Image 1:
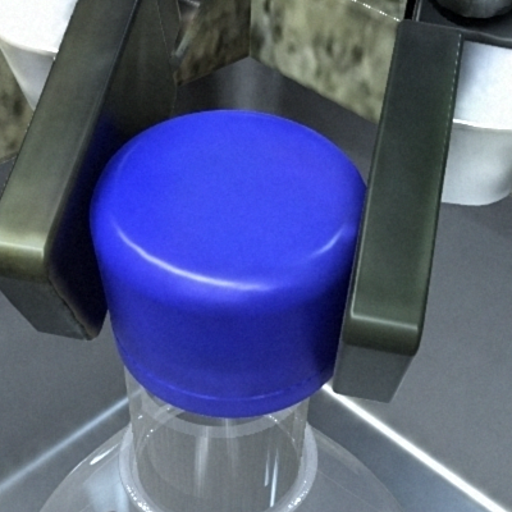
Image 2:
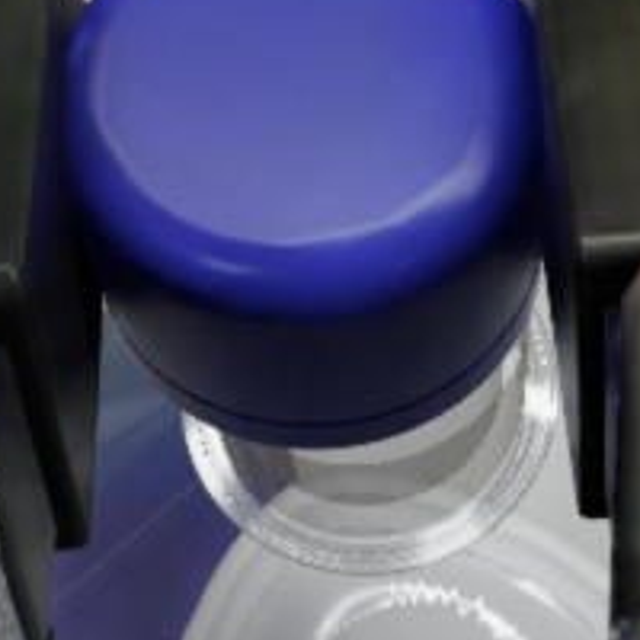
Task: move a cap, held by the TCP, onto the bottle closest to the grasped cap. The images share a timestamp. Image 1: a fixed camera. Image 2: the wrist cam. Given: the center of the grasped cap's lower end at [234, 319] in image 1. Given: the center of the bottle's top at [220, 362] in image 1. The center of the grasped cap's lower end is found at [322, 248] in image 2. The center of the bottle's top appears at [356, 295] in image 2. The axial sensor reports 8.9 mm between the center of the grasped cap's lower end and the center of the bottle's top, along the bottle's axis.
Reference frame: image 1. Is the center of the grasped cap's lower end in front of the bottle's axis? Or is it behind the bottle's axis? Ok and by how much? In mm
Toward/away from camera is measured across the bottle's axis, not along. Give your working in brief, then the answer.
Image 1: leading end at [234, 319], bottle at [220, 362]
Image 2: leading end at [322, 248], bottle at [356, 295]
Let g be the gap along the axis, d the offset away from image 1's camera, and s the offset to the right in image 1
s ≈ 1.7 mm
In image 1 it looks 5.5 mm out along the axis: 0.67 g + 0.75 d - 0.01 s = 5.5
In image 2 it looks 3.5 mm out along the axis: 0.37 g - 0.92 d - 0.13 s = 3.5
Solving: g = 8.8 mm, d = -0.5 mm
Answer: In front, 0.5 mm
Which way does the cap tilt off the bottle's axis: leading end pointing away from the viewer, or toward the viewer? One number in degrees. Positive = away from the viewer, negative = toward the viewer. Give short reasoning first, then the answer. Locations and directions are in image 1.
If it were straight, the cap would be seen about 45° from end-on
It's seen about 39° from end-on
Its back end leans 45 - 39 = 6° toward the viewer, so its leading end points away from the viewer
Answer: 6
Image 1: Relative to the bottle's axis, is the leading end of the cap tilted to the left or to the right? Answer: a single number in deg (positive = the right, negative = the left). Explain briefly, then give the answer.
Leading end at [234, 319]
20 mm back along its center line: [233, 200]
If it were straight, that would be at [239, 188]
The difference has a component of 6.0 px to the left
At about 9.37 px/mm, that's 6.0 / 9.37 = 0.6 mm
Its back end leans asin(0.6 / 20) = 2° that way, so its leading end points to the right
Answer: 2
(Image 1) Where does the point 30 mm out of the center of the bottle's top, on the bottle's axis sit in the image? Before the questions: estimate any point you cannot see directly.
[223, 176]
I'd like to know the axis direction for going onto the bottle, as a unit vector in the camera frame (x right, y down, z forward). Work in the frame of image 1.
[-0.10, 0.68, 0.73]
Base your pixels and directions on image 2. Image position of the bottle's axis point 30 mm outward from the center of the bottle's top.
[326, 111]
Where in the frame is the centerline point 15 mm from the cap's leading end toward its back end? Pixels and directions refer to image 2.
[305, 133]
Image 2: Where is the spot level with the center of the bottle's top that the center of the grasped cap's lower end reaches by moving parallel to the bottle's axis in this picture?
[331, 295]
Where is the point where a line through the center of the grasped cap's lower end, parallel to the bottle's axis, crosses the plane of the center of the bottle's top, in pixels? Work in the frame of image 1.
[232, 365]
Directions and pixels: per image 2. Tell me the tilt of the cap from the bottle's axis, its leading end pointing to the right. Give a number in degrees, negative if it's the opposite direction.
-1
